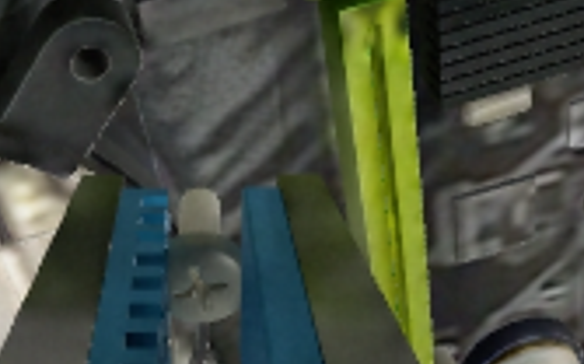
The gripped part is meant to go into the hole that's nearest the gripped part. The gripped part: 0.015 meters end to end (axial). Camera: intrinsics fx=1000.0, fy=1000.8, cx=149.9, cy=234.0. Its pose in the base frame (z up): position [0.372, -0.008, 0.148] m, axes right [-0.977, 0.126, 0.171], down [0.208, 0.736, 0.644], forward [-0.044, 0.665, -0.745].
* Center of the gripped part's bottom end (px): (199, 203)
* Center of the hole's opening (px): (90, 64)
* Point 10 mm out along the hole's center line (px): (102, 112)
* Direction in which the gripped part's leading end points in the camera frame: [0.04, -0.51, 0.86]
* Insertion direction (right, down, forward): [-0.17, -0.64, 0.75]
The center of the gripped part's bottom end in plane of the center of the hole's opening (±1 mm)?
No
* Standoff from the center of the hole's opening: 24.2 mm
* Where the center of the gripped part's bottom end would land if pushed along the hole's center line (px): (156, 74)
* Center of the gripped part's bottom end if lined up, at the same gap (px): (122, 194)
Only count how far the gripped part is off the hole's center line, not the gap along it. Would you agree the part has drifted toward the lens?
No
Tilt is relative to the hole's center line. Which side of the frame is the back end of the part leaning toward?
Left
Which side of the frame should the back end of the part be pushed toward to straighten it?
Right
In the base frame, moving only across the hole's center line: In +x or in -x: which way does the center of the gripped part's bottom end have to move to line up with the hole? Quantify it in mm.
+x, 7.3 mm
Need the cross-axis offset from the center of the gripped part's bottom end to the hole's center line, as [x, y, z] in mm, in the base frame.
[7.3, -3.2, 0.0]
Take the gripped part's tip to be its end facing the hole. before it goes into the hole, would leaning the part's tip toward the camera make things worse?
no
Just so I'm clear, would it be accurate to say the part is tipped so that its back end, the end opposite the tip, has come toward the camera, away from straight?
Yes
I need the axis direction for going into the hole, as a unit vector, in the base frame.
[0.00, 0.00, -1.00]
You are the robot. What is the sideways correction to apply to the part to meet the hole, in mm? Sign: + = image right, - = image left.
-7.0 mm
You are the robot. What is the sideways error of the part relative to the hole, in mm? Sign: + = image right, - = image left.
+7.0 mm
